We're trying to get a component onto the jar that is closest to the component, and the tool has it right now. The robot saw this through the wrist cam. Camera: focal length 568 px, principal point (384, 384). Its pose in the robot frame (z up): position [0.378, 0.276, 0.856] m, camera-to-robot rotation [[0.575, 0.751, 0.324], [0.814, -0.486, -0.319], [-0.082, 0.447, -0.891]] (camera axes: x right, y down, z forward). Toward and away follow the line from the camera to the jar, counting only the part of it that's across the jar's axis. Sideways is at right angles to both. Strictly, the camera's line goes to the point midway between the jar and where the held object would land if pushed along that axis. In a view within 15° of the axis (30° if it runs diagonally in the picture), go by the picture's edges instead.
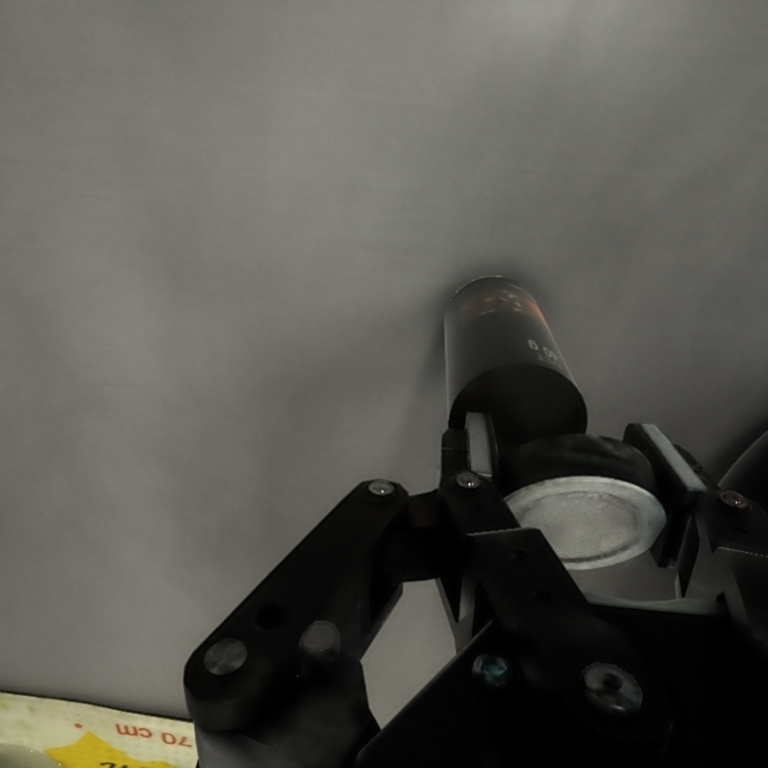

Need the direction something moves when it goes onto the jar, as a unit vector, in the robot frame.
[0.00, 0.00, -1.00]
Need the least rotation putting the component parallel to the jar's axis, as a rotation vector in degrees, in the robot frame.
[-11, -15, 0]
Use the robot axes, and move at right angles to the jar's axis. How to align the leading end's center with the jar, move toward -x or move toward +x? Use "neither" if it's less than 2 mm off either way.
-x
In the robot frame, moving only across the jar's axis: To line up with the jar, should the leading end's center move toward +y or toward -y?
-y
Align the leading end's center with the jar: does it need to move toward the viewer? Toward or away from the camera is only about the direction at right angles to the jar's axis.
yes
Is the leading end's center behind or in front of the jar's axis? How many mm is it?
4.9 mm behind
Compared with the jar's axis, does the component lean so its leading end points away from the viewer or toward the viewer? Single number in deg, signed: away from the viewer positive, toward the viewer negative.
-17.5
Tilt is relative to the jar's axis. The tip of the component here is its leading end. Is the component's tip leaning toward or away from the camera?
It's leaning toward the camera.
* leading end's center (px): (567, 484)
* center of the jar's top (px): (516, 425)
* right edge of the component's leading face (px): (653, 473)
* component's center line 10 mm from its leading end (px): (572, 519)
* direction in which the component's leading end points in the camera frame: [0.08, -0.71, 0.70]
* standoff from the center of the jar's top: 25.9 mm
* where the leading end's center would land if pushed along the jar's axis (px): (549, 431)
